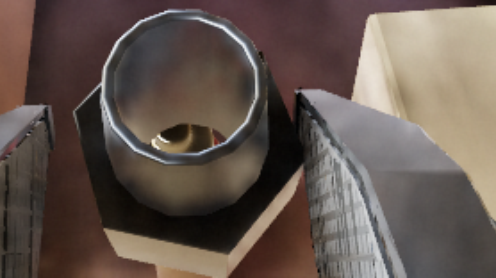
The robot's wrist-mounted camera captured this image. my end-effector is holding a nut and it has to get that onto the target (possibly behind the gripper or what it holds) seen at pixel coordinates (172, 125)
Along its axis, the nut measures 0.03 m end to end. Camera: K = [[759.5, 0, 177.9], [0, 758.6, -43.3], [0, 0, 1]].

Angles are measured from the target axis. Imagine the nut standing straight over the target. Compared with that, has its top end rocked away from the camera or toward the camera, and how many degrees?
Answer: Toward the camera, 13 degrees.
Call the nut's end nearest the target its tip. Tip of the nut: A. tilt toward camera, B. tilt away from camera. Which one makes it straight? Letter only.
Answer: A
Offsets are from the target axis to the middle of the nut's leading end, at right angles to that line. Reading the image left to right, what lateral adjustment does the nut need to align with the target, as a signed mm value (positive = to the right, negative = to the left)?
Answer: -2 mm
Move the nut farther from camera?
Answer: Yes
